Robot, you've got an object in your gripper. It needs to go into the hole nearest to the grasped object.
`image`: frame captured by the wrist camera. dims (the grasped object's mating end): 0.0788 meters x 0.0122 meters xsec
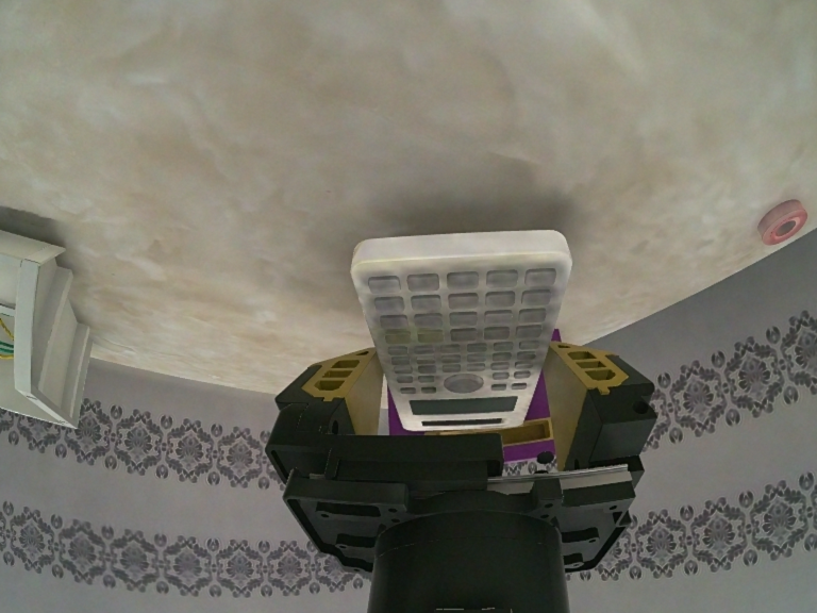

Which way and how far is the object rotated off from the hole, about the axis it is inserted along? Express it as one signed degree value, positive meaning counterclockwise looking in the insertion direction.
-4°
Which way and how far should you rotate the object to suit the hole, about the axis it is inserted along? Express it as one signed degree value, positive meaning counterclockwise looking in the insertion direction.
+4°
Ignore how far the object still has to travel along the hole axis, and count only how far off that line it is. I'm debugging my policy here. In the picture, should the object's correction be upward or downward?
Downward
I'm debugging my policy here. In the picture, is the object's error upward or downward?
Upward
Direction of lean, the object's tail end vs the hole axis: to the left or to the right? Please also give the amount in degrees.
1° right
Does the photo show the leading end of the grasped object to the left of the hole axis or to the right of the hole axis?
left
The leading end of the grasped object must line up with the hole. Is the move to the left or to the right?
right
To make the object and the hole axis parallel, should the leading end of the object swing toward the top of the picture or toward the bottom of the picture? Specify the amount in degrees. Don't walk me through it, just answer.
11° up
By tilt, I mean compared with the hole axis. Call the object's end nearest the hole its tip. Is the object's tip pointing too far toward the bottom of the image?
Yes
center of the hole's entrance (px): [493, 436]
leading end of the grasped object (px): [463, 421]
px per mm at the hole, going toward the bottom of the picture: 1.4
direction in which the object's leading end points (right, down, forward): [0.12, 0.60, 0.79]
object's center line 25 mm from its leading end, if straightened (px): [462, 414]
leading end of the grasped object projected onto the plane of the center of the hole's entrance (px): [463, 424]
